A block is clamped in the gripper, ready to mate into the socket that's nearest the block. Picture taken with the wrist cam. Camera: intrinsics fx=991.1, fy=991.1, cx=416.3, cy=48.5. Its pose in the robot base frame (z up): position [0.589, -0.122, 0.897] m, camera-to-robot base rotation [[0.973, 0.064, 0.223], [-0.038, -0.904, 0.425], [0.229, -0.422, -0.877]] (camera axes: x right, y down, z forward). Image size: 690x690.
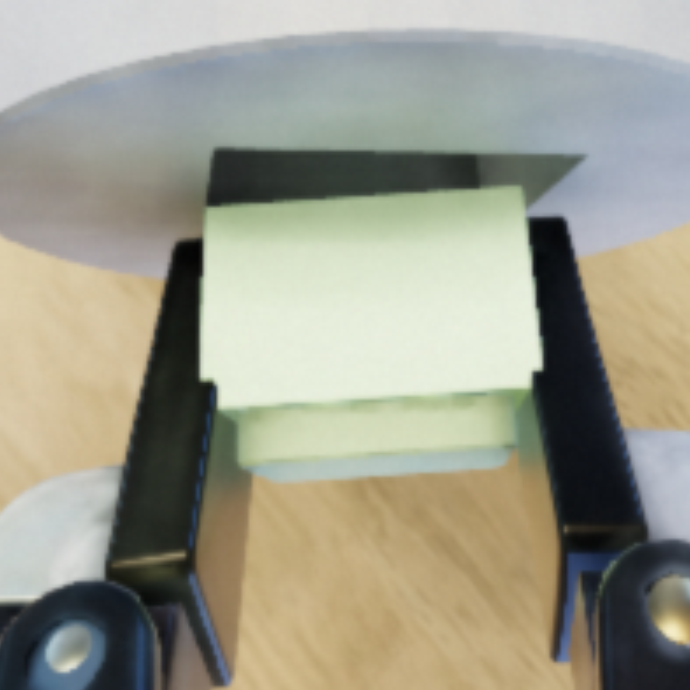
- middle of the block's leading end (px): (373, 239)
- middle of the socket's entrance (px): (373, 206)
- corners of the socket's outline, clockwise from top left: (213, 148), (590, 155), (484, 246), (199, 247)
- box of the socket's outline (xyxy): [199, 148, 590, 247]
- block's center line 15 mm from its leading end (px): (379, 377)
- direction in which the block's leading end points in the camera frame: [-0.06, -0.89, 0.45]
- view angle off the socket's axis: 74.0°
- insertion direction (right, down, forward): [-0.06, -0.91, 0.42]
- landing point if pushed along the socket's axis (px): (372, 213)
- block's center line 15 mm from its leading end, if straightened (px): (379, 377)
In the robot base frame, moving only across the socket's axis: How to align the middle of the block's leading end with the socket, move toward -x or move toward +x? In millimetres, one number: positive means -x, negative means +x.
+0.5
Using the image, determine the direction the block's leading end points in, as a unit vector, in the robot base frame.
[-0.02, 1.00, -0.03]
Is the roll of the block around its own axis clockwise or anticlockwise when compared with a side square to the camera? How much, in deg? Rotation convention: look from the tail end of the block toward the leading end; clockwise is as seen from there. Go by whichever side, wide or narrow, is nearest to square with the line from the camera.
3.0° anticlockwise
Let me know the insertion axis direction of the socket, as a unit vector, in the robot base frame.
[-0.02, 1.00, 0.00]
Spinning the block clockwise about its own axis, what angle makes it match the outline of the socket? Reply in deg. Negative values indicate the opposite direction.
+14.5
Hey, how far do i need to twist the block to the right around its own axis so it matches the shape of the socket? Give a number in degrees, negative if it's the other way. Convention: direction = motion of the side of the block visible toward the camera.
+14.5
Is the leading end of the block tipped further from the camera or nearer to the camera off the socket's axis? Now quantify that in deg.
2.0° further
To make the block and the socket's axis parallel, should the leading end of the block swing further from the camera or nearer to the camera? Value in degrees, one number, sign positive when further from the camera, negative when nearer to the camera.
-2.0
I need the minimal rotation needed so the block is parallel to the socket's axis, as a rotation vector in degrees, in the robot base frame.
[2, 0, 0]
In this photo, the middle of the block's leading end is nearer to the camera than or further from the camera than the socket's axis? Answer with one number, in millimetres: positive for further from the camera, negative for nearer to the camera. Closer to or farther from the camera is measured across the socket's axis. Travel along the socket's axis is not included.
+3.1
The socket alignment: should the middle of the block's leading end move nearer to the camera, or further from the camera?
nearer
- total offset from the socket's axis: 3.1 mm
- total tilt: 2.0°
